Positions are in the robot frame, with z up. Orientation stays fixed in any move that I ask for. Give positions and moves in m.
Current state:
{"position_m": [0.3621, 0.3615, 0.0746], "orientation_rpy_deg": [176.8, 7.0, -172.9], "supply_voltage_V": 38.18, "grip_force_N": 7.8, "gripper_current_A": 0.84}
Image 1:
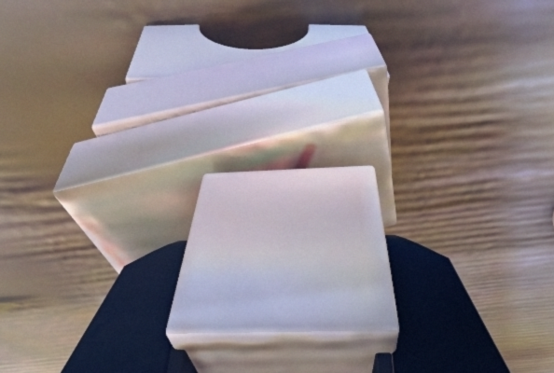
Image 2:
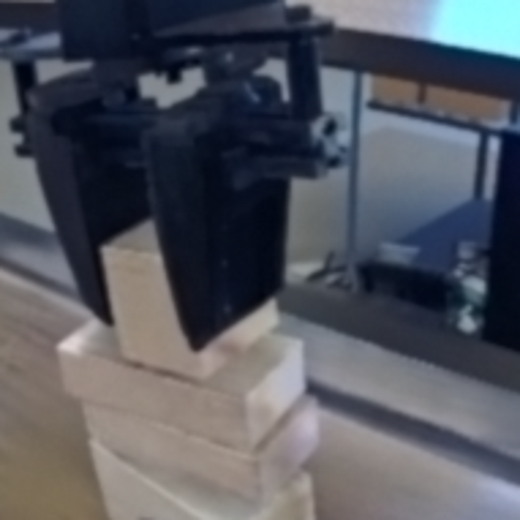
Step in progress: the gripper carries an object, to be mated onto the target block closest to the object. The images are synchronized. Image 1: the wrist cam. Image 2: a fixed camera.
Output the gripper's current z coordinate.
0.0746
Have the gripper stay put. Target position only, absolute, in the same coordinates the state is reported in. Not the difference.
[0.3621, 0.3615, 0.0746]
